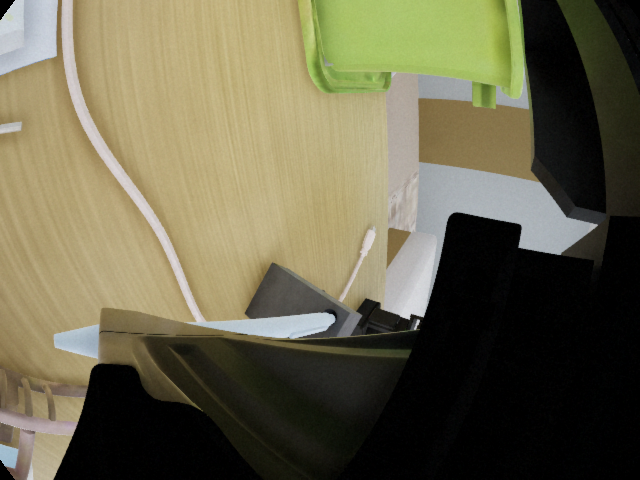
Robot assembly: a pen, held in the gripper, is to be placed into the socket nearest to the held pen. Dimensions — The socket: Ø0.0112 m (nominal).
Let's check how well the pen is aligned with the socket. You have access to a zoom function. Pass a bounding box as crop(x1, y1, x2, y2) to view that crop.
crop(270, 260, 370, 360)
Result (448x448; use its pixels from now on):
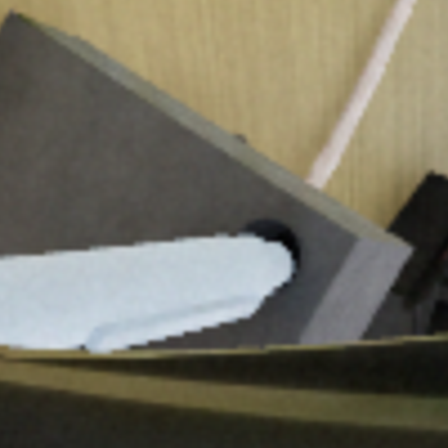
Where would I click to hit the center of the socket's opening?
(264, 256)
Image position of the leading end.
(272, 264)
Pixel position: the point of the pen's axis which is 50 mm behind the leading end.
(77, 297)
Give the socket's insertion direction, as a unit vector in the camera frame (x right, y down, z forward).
[0.46, 0.31, 0.83]
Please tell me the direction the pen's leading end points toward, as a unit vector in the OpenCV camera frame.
[0.44, 0.19, 0.88]
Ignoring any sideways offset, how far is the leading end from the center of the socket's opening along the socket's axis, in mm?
1.5 mm
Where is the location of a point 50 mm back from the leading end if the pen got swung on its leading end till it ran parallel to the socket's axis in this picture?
(73, 237)
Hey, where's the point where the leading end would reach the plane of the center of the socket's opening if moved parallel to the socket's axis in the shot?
(276, 264)
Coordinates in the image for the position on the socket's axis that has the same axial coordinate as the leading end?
(259, 255)
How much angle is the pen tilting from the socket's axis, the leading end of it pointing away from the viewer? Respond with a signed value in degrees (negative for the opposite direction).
1.6
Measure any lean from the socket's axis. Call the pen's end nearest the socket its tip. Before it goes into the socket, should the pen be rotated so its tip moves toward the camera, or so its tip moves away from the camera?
It should be rotated so its tip moves toward the camera.
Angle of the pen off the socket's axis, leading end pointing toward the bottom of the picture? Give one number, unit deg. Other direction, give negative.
-7.2
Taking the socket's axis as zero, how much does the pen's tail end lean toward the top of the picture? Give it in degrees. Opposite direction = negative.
-7.2
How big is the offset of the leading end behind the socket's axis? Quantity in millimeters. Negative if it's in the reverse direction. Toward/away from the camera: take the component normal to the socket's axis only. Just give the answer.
-2.1
